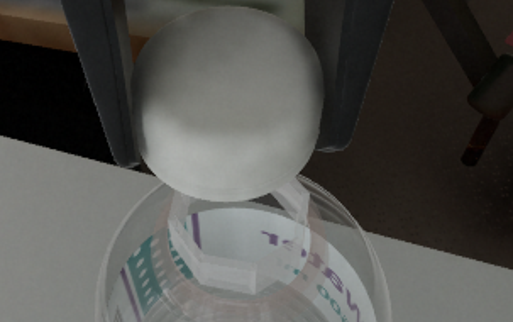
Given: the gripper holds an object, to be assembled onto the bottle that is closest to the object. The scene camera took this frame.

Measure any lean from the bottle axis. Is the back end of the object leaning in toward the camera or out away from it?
toward
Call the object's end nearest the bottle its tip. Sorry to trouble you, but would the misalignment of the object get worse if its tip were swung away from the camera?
Yes
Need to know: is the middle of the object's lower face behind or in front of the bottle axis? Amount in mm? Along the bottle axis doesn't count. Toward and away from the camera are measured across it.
9 mm behind
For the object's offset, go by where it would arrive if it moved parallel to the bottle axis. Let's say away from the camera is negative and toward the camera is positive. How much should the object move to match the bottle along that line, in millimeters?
+9 mm
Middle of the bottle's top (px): x=237, y=206
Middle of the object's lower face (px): x=224, y=121
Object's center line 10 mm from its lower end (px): x=224, y=82
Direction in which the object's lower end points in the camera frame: [0.14, 0.52, 0.84]
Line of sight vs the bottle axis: 29°
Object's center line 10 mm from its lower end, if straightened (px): x=223, y=80
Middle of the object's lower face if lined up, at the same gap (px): x=238, y=167
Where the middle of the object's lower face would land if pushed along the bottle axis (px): x=224, y=161
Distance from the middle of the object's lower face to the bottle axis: 9 mm
